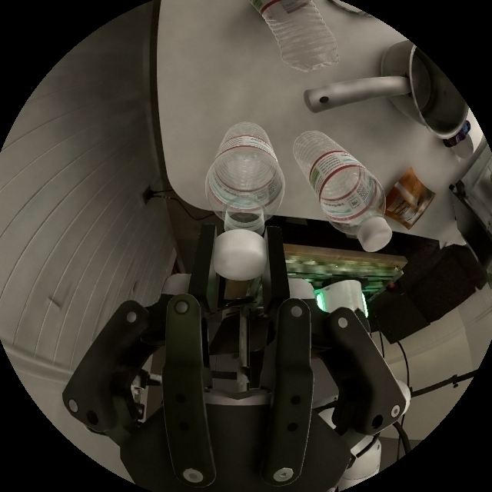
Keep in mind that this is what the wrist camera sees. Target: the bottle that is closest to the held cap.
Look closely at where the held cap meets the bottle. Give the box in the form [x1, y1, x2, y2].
[160, 170, 290, 300]
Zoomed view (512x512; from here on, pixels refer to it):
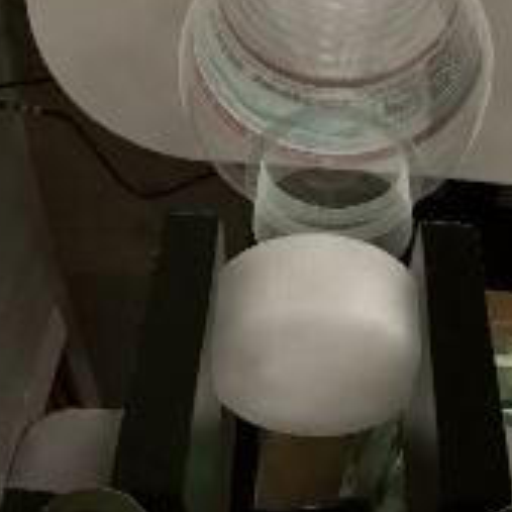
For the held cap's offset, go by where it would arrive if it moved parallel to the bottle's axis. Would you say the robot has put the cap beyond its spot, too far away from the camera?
No
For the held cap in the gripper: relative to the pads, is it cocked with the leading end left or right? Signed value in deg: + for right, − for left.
0
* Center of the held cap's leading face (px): (316, 311)
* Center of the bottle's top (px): (333, 182)
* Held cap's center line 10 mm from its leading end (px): (314, 374)
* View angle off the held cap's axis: 49 degrees
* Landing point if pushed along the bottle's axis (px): (322, 172)
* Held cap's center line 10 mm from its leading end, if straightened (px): (313, 374)
